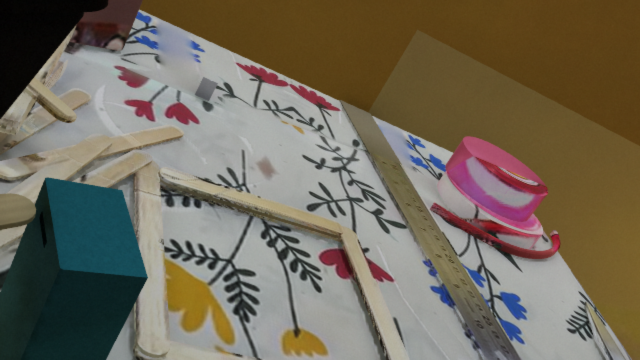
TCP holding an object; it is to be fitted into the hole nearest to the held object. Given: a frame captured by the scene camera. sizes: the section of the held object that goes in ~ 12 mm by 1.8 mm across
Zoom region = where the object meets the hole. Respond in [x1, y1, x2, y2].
[0, 130, 140, 270]
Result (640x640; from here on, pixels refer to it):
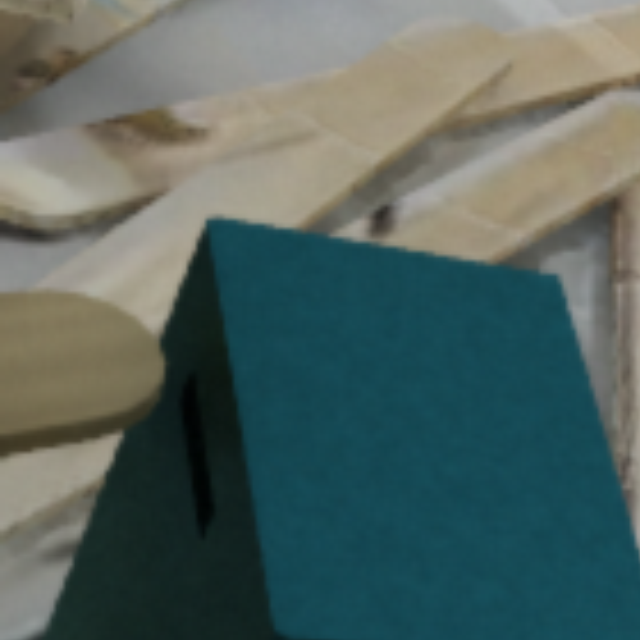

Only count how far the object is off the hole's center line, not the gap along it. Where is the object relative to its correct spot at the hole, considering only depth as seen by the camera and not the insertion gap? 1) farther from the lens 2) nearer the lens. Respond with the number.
1

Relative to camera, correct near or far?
Near

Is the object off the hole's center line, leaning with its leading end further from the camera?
yes

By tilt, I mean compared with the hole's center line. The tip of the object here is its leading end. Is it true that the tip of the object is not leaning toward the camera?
Yes

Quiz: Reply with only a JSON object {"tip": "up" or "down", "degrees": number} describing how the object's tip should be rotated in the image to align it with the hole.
{"tip": "down", "degrees": 18}
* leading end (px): (154, 348)
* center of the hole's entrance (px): (196, 453)
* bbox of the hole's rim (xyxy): [179, 365, 214, 544]
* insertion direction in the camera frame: [0.79, 0.18, 0.58]
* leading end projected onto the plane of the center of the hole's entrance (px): (189, 353)
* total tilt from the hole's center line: 20°
